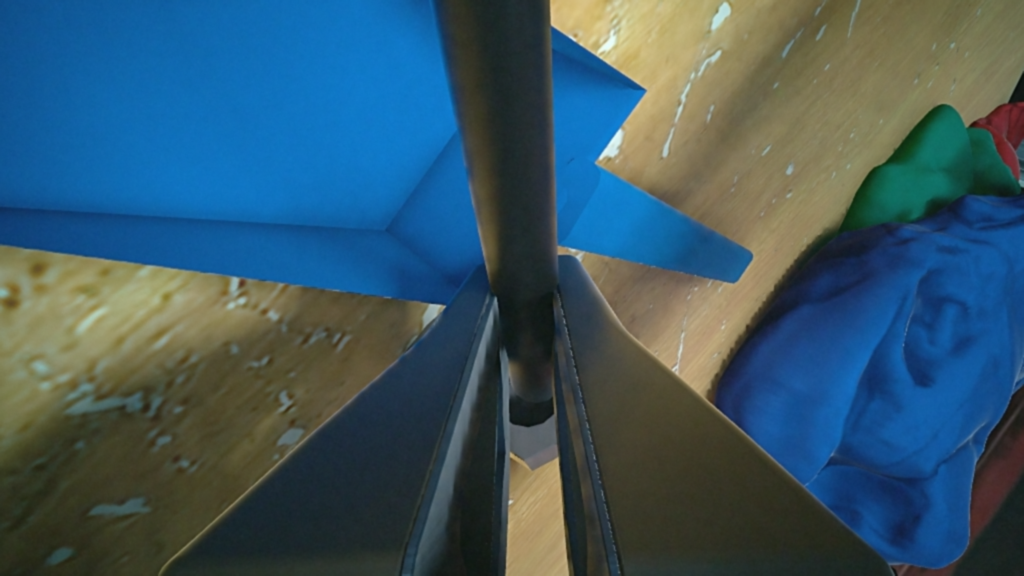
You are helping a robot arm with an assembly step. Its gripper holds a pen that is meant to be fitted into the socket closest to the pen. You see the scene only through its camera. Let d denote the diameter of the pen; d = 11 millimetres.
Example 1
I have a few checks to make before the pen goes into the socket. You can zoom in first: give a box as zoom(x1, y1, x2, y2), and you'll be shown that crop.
zoom(450, 290, 610, 450)
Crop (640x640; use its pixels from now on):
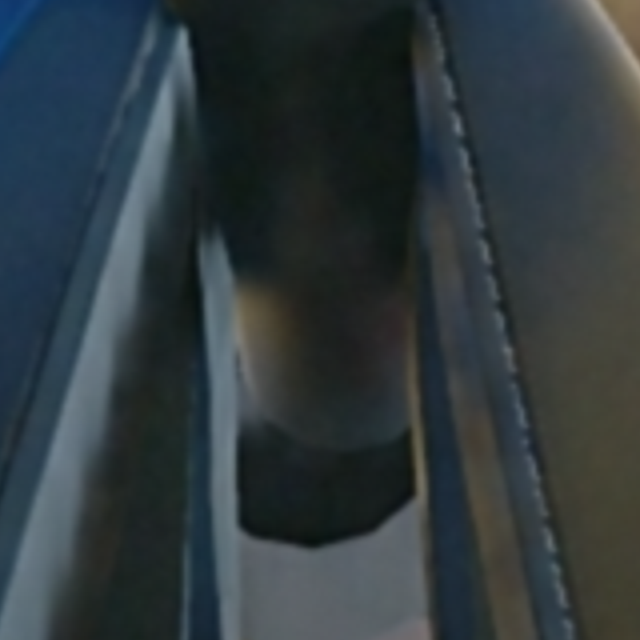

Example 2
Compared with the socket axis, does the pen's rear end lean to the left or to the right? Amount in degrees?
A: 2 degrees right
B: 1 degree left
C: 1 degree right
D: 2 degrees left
A

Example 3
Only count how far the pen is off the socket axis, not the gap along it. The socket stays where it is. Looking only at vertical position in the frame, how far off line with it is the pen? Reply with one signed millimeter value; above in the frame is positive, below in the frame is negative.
+2 mm

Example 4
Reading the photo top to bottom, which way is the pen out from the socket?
Toward the top

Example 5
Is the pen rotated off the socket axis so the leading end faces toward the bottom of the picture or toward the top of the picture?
down

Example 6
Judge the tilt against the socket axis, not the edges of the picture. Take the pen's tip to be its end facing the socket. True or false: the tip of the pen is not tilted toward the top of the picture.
True
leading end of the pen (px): (345, 361)
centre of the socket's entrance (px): (309, 410)
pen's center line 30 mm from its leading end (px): (315, 104)
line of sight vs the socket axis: 14 degrees

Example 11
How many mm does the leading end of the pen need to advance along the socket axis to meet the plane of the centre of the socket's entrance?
Hard to tell when looking along the axis: probably 0 to 5 mm. A side view would settle it.
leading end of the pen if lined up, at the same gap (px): (306, 402)
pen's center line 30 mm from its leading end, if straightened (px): (287, 191)
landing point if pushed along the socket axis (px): (348, 370)
